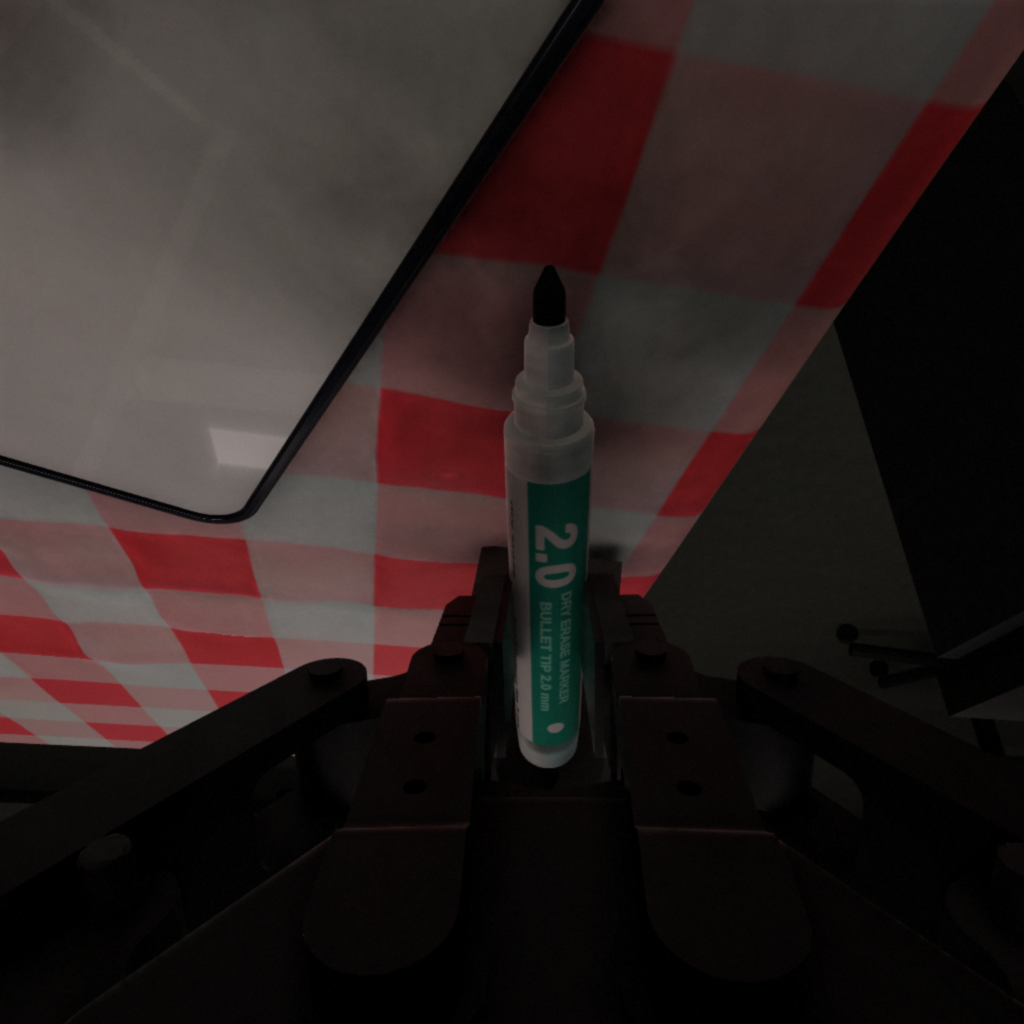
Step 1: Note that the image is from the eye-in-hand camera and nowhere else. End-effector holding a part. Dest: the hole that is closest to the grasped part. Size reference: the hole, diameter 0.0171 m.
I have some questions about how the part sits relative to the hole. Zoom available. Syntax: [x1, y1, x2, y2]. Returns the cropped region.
[420, 600, 680, 860]
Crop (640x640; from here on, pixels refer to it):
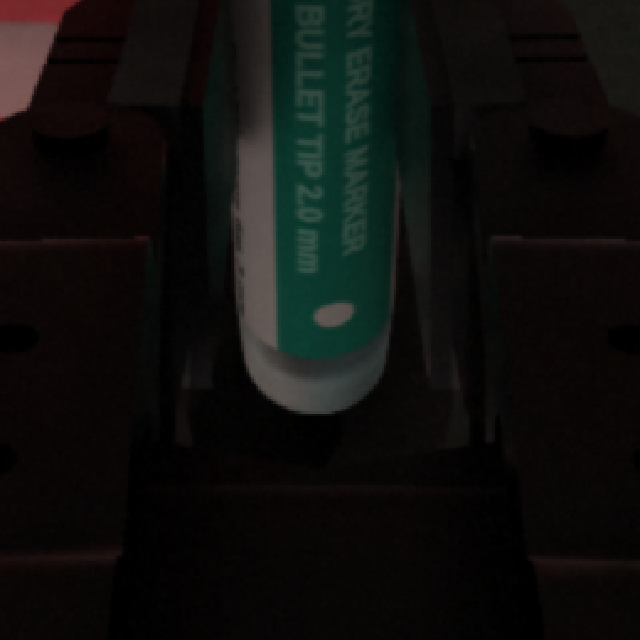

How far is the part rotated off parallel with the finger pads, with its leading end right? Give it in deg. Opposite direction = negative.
-1

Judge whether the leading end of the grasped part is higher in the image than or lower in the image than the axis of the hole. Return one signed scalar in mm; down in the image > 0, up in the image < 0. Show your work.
Leading end at (314, 355), hole at (265, 410)
Gap along the axis ≈ 6.9 mm
Pushed straight in, it lands at (314, 371)
Its miss has a component of 38.7 px up in the image
Scale that way ≈ 9.38 px/mm
Offset = 38.7 / 9.38 = 4.1 mm
Answer: -4.1

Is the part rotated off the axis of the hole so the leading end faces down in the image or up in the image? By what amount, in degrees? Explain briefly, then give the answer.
Leading end at (314, 355)
50 mm back along its center line: (315, 33)
If it were straight, that would be at (320, 205)
The difference has a component of 183.8 px up in the image
At about 11.01 px/mm, that's 183.8 / 11.01 = 16.7 mm
Its rear end leans asin(16.7 / 50) = 20° that way, so its leading end points down in the image
Answer: down, 20°
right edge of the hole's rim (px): (344, 409)
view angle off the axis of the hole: 12°
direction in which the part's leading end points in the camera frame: [0.03, 0.78, 0.63]
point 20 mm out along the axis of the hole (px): (262, 365)
